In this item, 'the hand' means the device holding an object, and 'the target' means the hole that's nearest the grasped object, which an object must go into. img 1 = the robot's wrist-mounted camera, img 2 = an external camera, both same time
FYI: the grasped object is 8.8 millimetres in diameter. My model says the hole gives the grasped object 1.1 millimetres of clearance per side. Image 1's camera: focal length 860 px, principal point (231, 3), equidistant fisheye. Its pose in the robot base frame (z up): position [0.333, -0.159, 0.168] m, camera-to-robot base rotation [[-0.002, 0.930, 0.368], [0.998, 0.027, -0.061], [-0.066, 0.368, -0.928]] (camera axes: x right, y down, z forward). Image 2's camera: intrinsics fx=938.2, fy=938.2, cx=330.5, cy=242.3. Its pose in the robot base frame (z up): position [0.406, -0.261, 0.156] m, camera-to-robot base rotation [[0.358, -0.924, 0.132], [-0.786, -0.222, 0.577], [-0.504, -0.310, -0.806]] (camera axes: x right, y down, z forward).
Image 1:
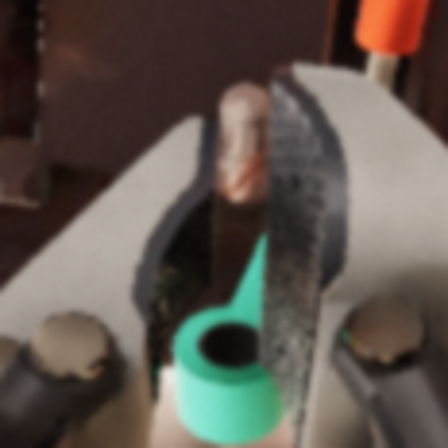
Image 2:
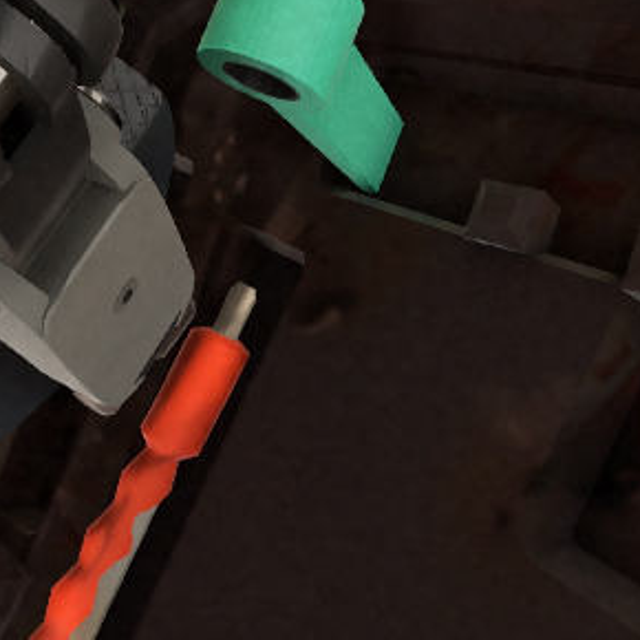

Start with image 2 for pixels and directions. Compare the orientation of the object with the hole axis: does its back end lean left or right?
Left
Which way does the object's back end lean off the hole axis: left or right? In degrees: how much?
14° left
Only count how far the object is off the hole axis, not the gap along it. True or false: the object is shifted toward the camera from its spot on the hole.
False
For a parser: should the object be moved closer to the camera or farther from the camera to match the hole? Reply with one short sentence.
It should be moved closer to the camera.
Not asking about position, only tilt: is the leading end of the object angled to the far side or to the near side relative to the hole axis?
Far side
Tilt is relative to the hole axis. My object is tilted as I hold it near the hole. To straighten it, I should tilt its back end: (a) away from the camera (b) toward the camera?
a
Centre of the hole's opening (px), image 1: (231, 344)
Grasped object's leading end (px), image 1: (245, 184)
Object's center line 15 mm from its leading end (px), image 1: (246, 123)
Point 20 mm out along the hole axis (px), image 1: (232, 258)
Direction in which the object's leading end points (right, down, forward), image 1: [0.00, 0.75, 0.66]
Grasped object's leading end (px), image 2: (174, 290)
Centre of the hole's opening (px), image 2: (261, 82)
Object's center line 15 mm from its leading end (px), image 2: (112, 373)
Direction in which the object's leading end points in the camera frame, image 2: [0.52, -0.76, 0.39]
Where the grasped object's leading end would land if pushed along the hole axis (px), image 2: (258, 85)
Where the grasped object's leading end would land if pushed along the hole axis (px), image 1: (243, 338)
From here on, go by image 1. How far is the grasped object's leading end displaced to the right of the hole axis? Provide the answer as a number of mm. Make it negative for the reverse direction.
2.0
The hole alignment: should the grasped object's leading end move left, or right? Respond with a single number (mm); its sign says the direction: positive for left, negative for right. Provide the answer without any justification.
2.0
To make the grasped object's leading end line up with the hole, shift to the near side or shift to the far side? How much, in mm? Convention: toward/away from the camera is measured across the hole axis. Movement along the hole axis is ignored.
1.6 mm to the near side
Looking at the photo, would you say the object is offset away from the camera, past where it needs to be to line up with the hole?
Yes
